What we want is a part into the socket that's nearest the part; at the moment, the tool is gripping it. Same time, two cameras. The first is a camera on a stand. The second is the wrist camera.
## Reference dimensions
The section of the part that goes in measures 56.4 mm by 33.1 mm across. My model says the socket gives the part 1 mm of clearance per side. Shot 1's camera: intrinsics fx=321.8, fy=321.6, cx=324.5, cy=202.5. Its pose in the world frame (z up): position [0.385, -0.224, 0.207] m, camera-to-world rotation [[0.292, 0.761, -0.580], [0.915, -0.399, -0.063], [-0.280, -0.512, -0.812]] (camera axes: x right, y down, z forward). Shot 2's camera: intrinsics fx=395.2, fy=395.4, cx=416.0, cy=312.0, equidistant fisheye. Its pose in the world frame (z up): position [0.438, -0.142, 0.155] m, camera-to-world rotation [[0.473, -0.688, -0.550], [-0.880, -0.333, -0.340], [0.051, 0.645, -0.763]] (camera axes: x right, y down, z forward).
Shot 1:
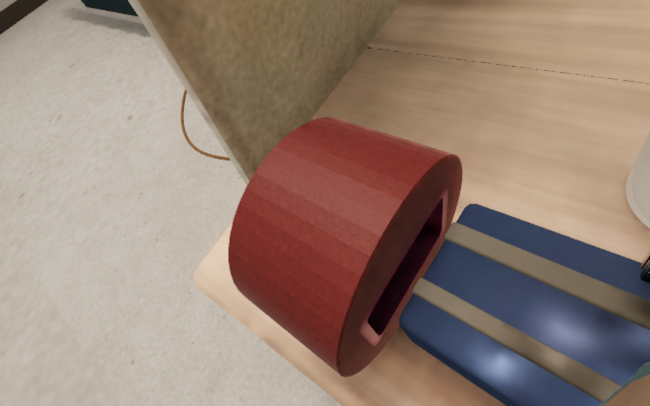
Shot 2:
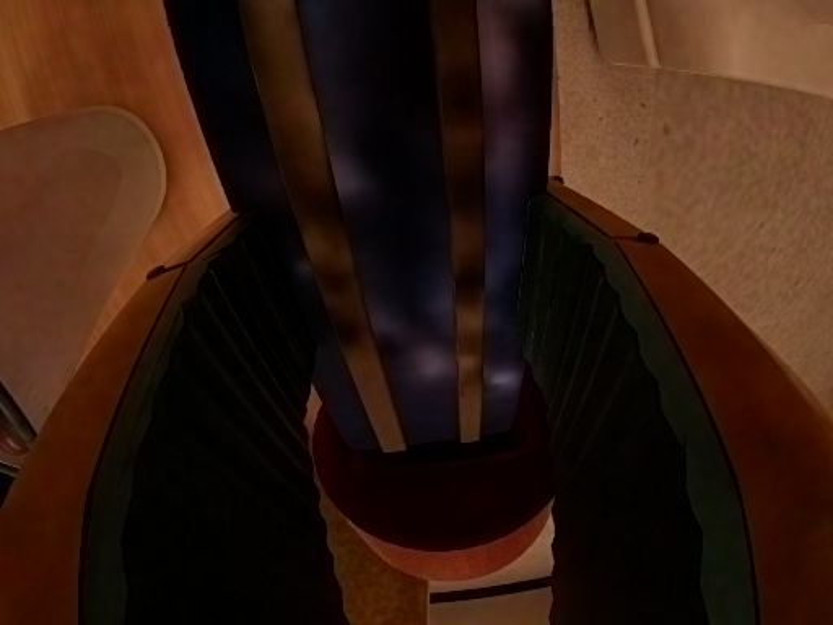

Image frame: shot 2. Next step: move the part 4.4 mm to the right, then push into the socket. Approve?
Not yet. Tilt the part's tail end 4 degrees away from the viewer, pivoting on its leading end. Then make that move, and push it straight in.
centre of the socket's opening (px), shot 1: (410, 268)
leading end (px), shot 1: (435, 270)
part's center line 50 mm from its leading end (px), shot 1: (582, 345)
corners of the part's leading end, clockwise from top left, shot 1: (467, 197), (467, 234), (407, 337), (393, 319)
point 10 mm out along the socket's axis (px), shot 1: (432, 280)
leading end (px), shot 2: (427, 407)
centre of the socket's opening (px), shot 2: (441, 419)
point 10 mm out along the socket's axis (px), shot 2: (439, 403)
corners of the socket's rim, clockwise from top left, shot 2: (365, 391), (510, 372), (530, 448), (362, 468)
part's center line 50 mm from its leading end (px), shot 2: (410, 303)
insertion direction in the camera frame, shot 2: [0.13, 0.75, 0.65]
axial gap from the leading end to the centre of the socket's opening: 9.3 mm
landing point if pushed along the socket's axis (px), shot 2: (430, 421)
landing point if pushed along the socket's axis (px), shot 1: (415, 259)
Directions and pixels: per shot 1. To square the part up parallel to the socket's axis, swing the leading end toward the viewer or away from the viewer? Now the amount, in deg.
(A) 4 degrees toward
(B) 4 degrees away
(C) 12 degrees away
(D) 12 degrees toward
A
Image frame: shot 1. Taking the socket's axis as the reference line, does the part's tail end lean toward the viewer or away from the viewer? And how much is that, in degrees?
toward, 4 degrees
